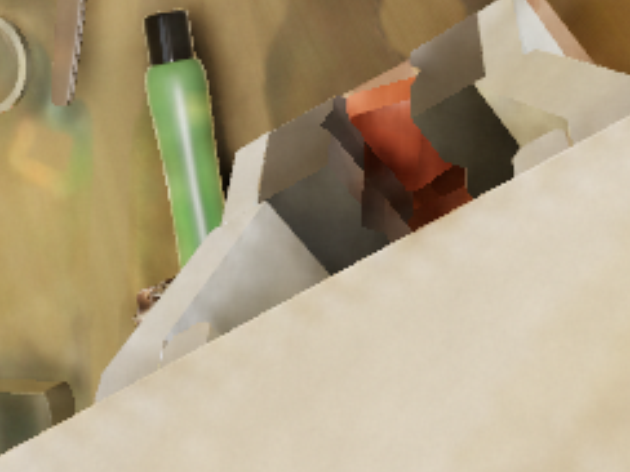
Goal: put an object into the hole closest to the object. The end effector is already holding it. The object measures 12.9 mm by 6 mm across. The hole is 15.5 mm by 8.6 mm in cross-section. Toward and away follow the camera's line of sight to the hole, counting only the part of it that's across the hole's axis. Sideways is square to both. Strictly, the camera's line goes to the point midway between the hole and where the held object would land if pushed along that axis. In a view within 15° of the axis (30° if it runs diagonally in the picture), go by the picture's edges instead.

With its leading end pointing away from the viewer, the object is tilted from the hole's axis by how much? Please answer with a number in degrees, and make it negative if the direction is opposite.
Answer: 2

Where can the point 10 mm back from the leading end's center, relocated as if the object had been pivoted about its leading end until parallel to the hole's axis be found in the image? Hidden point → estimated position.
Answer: (399, 105)

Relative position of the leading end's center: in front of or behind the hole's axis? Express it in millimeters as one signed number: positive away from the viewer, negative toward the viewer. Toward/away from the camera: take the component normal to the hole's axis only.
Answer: -3.3

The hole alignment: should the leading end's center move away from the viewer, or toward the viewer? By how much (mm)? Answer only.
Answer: Away, 3.3 mm

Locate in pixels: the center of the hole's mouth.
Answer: (448, 172)

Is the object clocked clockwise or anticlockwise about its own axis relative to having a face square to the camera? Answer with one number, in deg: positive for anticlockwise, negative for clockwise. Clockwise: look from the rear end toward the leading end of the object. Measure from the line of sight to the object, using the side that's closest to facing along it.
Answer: -16

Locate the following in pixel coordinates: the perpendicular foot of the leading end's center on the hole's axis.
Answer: (433, 155)

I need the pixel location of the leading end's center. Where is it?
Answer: (447, 160)

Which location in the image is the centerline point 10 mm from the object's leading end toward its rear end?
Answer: (399, 107)

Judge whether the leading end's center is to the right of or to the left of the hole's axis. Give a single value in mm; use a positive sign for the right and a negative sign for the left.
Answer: 0.8

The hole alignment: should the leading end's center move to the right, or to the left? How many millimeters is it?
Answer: Left, 0.8 mm

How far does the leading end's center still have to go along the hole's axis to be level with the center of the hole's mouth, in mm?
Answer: 3.2 mm

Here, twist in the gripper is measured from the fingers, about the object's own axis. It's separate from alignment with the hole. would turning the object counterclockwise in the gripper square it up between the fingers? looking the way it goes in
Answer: no

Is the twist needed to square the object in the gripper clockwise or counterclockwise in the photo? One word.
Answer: clockwise

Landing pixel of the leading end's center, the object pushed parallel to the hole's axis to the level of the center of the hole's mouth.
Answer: (461, 177)

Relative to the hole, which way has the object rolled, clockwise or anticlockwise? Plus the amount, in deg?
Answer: Anticlockwise, 15°

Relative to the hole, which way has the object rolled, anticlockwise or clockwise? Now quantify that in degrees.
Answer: Anticlockwise, 15°
